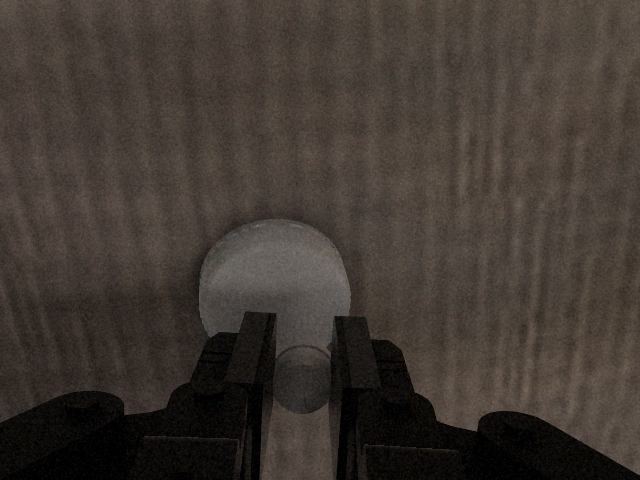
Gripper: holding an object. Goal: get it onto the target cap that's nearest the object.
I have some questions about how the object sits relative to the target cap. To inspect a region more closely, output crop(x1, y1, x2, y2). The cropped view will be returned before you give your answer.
crop(120, 140, 460, 480)
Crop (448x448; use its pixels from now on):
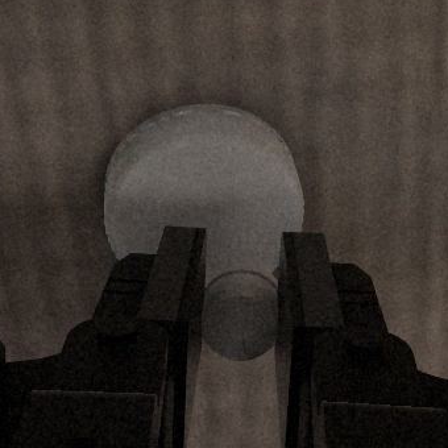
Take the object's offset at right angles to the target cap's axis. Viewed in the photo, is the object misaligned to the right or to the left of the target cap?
Right
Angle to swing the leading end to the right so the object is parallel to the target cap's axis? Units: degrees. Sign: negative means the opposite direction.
-7
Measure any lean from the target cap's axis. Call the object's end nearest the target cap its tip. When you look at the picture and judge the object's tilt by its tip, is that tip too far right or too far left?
The tip is too far right.
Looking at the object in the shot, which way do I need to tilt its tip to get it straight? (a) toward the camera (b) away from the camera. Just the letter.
a
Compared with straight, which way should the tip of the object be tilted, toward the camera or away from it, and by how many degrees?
Toward the camera, 12°
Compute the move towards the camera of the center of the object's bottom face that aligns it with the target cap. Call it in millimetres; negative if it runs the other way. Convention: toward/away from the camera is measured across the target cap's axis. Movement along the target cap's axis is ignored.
3
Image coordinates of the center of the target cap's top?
(206, 223)
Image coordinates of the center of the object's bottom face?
(242, 299)
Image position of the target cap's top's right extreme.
(303, 206)
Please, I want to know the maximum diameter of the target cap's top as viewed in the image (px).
197
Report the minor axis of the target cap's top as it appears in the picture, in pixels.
162
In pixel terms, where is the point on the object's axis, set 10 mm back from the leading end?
(240, 328)
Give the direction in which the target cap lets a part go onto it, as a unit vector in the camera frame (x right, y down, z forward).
[-0.14, -0.47, 0.87]
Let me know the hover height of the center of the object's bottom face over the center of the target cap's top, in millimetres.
21
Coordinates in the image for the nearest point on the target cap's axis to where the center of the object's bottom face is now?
(216, 291)
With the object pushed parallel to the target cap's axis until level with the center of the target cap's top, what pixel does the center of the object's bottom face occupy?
(229, 231)
